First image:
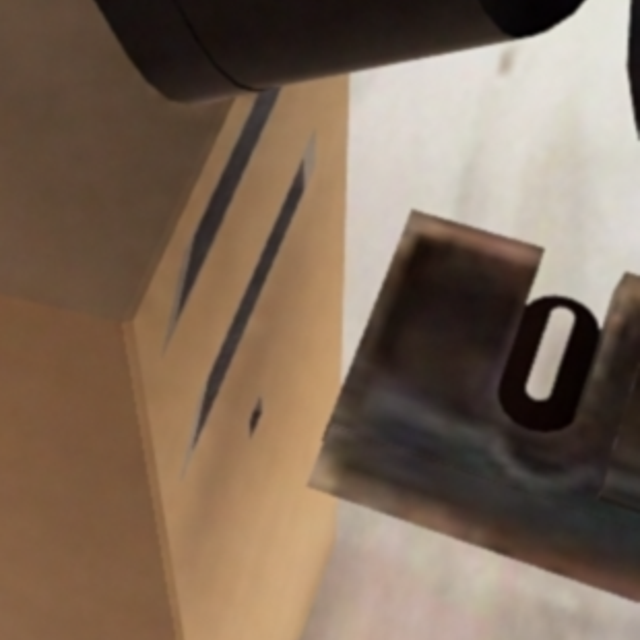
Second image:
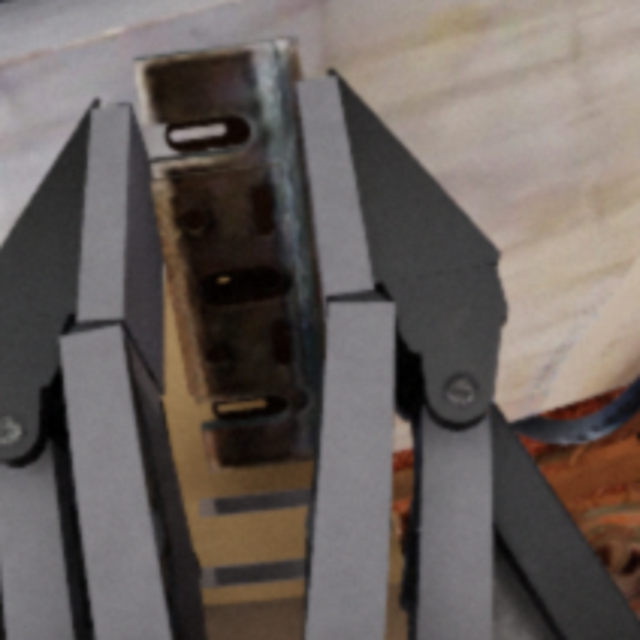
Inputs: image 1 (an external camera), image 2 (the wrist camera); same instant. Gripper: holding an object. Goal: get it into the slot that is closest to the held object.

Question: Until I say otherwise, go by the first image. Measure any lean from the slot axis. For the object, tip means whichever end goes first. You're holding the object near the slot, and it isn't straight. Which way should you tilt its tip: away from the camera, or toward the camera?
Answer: away
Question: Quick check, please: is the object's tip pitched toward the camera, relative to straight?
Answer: Yes
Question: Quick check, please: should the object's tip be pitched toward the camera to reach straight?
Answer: No
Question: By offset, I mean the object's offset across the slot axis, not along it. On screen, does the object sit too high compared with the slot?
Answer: No
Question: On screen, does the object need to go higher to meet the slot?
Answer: Yes
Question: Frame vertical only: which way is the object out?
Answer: Toward the bottom
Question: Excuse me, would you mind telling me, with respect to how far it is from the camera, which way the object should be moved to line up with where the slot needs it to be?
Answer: Nearer the camera
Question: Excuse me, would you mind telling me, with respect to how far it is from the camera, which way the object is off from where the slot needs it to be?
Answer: Too far from the camera
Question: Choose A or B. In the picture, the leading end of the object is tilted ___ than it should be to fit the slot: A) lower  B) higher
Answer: B
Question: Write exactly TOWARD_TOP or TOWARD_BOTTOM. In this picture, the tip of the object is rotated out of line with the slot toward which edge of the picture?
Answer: TOWARD_TOP
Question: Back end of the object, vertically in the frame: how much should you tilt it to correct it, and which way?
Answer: 5.7°, up
